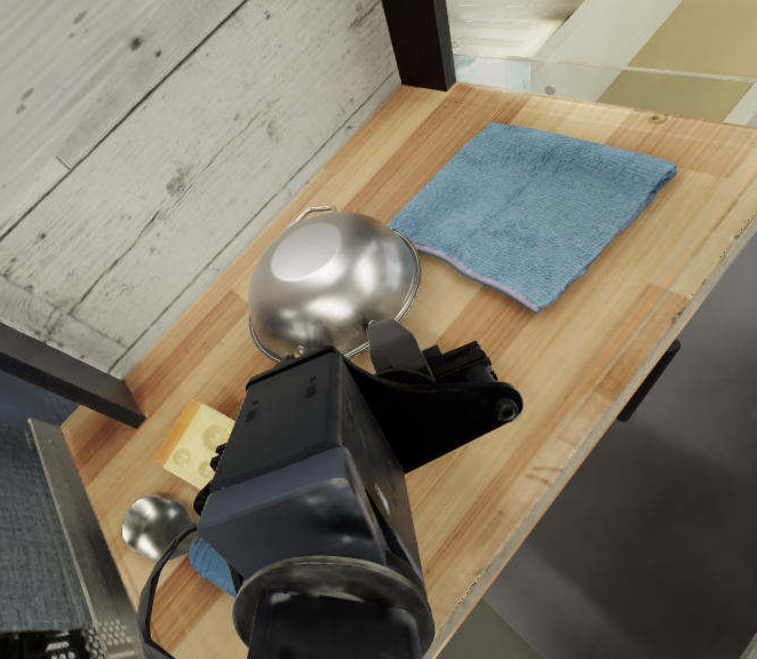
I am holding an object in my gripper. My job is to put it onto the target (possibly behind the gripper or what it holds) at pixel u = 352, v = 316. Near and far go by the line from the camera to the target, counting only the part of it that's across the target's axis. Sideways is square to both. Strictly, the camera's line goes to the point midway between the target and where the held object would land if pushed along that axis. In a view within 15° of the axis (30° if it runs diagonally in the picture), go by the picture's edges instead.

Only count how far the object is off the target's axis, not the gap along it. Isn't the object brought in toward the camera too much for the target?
Yes

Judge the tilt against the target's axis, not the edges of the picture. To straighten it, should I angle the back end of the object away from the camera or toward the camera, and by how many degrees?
Toward the camera, 8 degrees
